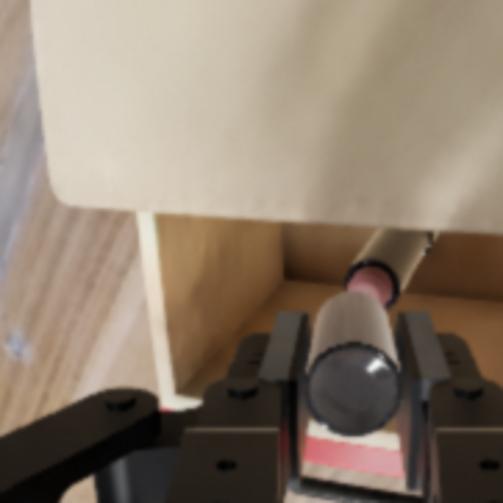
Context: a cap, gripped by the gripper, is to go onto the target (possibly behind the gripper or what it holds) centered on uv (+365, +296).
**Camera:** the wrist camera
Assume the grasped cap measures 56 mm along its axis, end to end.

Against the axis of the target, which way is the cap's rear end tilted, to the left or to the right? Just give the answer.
right

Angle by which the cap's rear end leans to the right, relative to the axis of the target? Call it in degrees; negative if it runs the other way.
+16.4

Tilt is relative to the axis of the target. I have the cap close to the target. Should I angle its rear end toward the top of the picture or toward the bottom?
Bottom

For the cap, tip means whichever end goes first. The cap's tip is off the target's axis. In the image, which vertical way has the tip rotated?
Down

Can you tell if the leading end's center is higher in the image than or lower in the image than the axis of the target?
lower

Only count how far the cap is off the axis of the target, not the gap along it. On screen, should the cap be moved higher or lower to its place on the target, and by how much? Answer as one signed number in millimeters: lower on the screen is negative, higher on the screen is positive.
+2.9 mm
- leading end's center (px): (352, 327)
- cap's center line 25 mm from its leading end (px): (352, 350)
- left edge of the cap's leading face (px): (315, 323)
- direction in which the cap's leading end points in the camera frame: [0.04, 0.00, 1.00]
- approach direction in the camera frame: [0.33, -0.25, 0.91]
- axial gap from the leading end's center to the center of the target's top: 12.5 mm
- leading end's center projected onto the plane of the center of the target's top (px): (365, 306)
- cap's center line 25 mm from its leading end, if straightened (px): (319, 375)
